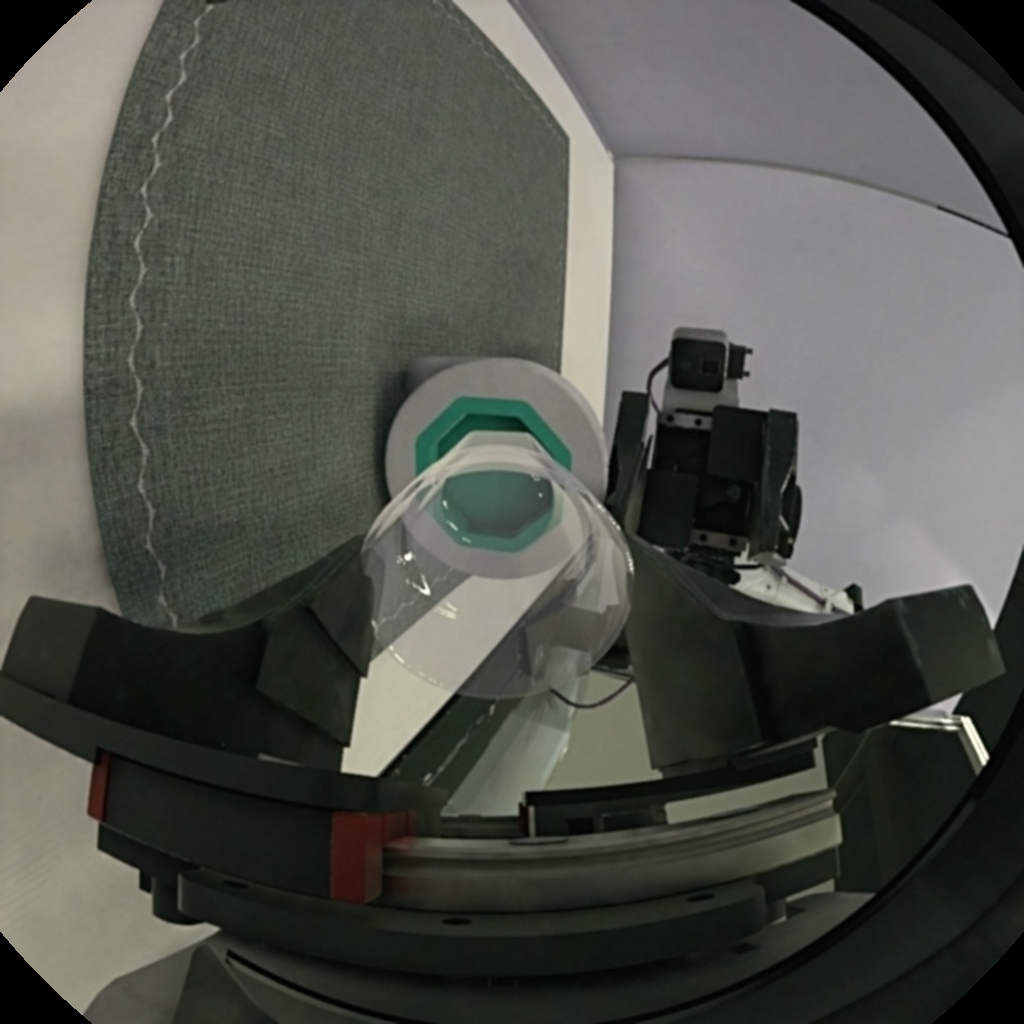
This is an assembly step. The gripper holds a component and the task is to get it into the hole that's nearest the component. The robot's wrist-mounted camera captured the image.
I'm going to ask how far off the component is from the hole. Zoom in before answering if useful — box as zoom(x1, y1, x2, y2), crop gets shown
zoom(320, 270, 710, 660)
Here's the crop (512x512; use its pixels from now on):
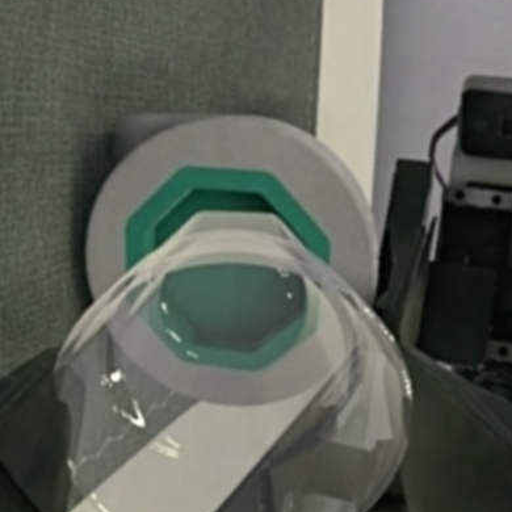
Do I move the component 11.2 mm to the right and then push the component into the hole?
Not yet. That move goes the wrong way. Tilt the component's rear end 13 degrees to the left, pivoting on its leading end. Move the component 11.2 mm to the left. Then push it straight in.
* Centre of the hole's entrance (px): (222, 272)
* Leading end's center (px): (233, 296)
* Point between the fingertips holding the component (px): (228, 348)
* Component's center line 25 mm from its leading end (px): (233, 323)
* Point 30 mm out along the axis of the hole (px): (201, 297)
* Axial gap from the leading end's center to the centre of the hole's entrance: 27.0 mm
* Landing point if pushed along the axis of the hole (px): (249, 274)
